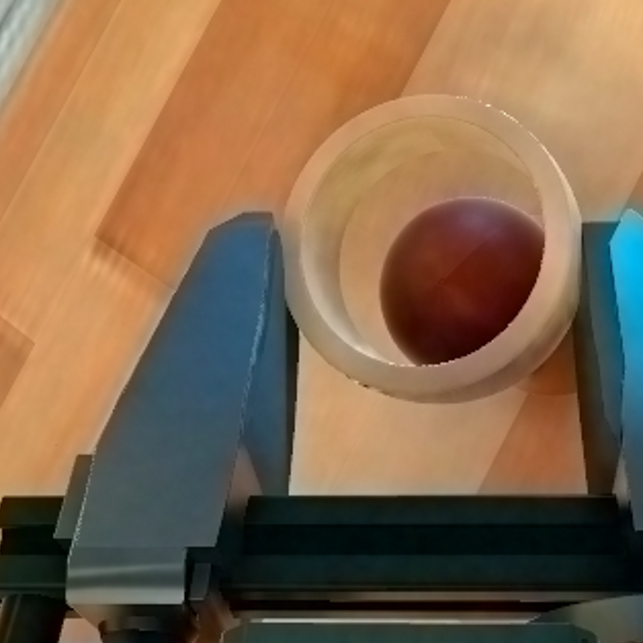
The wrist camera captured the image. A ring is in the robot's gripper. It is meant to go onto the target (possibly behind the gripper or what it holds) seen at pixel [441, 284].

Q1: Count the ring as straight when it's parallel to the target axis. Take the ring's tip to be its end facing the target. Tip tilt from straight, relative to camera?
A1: 2.7° away from the camera.
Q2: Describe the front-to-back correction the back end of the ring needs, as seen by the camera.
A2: Leaning away from the camera
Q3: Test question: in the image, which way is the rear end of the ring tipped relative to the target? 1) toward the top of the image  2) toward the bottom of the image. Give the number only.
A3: 1
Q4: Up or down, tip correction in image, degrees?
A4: Up 7.5°
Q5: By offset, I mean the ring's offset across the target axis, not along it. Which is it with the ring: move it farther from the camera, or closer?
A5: Move it farther from the camera, 1 mm.
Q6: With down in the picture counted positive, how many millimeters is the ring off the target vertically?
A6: -4 mm
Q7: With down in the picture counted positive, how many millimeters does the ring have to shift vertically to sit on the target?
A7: 4 mm
